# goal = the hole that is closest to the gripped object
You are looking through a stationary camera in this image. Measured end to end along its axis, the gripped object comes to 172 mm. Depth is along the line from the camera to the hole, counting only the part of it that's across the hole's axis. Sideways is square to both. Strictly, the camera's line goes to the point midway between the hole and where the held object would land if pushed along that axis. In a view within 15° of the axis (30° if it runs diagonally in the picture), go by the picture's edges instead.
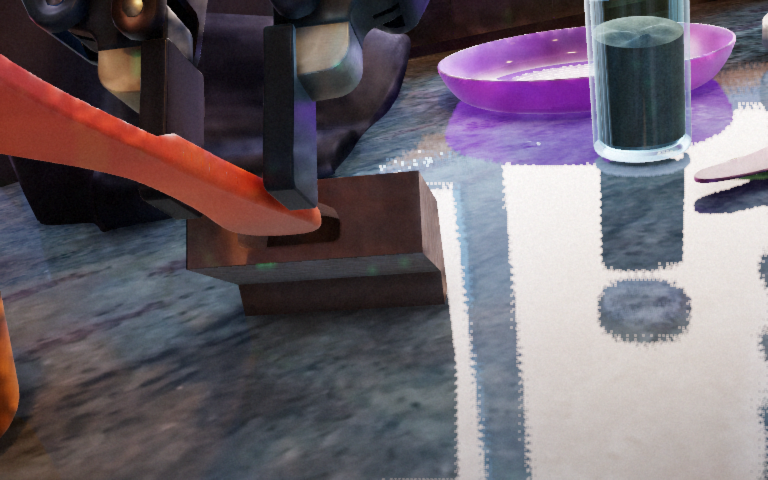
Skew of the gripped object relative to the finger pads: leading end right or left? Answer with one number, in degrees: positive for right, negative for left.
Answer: +1

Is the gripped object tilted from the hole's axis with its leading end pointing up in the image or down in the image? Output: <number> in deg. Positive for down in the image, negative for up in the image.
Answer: -2

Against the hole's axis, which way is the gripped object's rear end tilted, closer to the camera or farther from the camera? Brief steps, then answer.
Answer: If it were straight, the gripped object would be seen about 21° from end-on
It's seen about 19° from end-on
Its rear end leans 21 - 19 = 2° closer to the camera, so its leading end points farther from the camera
Answer: closer

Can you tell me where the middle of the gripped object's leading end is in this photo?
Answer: x=289, y=220

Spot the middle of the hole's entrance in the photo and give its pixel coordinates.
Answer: x=288, y=221

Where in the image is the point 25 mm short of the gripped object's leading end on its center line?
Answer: x=259, y=207

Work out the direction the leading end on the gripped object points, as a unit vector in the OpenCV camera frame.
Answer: [0.18, 0.11, 0.98]

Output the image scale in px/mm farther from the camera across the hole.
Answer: 3.4

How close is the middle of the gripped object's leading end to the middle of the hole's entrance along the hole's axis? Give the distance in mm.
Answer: 1.0 mm

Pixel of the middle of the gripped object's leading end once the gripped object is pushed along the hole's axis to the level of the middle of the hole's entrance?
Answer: x=290, y=221
